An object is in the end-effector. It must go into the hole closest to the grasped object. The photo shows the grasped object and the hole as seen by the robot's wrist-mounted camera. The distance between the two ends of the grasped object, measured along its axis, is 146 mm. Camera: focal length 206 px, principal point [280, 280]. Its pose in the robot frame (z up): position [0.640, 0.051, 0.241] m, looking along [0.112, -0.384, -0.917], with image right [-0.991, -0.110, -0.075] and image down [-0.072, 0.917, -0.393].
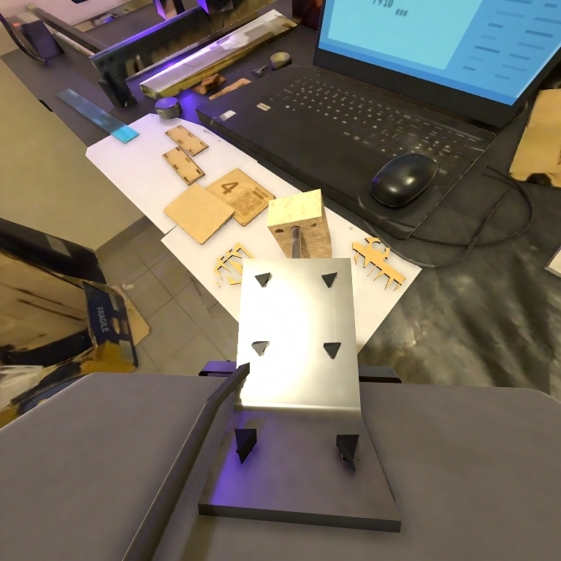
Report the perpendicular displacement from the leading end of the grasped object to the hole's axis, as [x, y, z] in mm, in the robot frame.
[-0.1, 0.0, -1.9]

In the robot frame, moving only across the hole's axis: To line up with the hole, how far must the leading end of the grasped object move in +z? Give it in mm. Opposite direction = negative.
-1.9

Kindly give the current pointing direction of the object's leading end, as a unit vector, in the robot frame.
[0.08, -0.99, -0.13]

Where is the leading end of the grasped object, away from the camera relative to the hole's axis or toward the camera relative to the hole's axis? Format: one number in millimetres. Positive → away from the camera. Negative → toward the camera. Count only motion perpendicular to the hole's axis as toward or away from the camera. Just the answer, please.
-1.9

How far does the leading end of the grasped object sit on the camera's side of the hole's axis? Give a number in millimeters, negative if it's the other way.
1.9

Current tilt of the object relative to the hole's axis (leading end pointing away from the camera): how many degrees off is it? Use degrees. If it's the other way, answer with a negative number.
7

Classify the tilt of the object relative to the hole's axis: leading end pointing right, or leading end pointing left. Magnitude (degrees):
1° left

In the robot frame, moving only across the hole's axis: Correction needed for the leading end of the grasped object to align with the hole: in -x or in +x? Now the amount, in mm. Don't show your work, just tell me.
0.1 mm -x
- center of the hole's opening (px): [296, 228]
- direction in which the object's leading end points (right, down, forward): [0.04, -0.86, 0.51]
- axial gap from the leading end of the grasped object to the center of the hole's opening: 2.7 mm
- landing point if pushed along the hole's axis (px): [296, 227]
